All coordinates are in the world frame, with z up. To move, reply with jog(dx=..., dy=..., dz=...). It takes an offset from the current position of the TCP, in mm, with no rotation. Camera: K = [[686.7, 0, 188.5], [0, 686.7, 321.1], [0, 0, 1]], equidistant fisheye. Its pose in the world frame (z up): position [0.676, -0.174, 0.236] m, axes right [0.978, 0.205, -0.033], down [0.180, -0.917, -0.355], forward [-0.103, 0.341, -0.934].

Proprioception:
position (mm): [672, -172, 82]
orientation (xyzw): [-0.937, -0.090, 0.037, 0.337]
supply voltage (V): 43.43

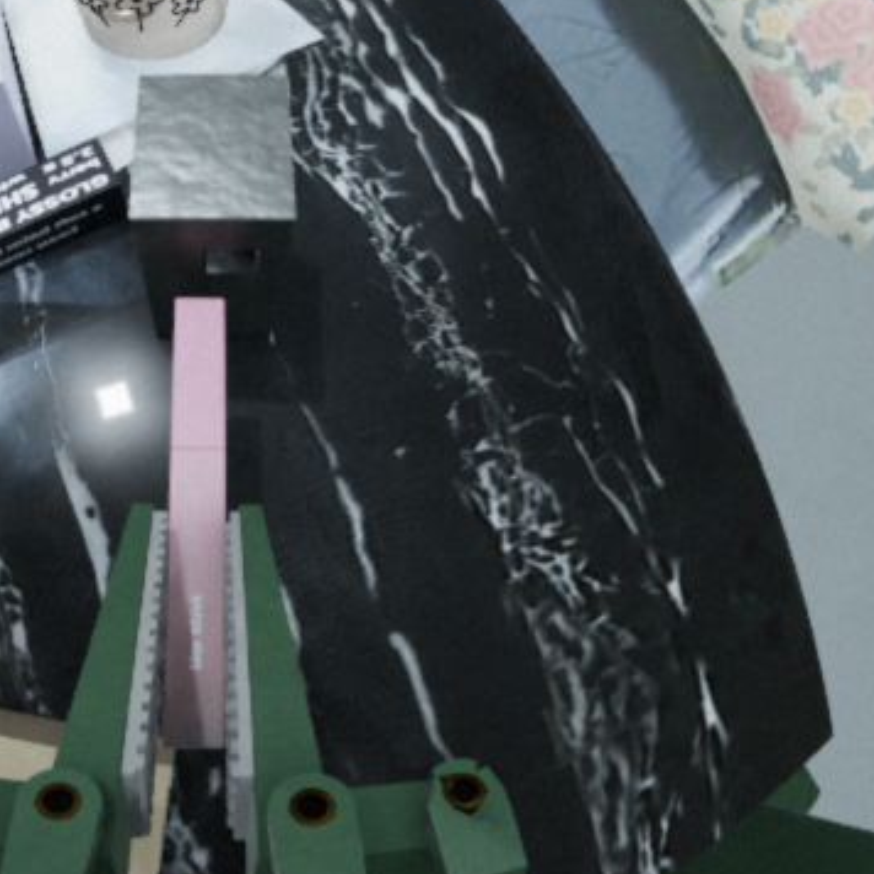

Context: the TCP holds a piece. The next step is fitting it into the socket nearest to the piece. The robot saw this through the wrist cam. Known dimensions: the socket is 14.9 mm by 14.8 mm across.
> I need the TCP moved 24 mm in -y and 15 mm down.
jog(dx=0, dy=-24, dz=-15)
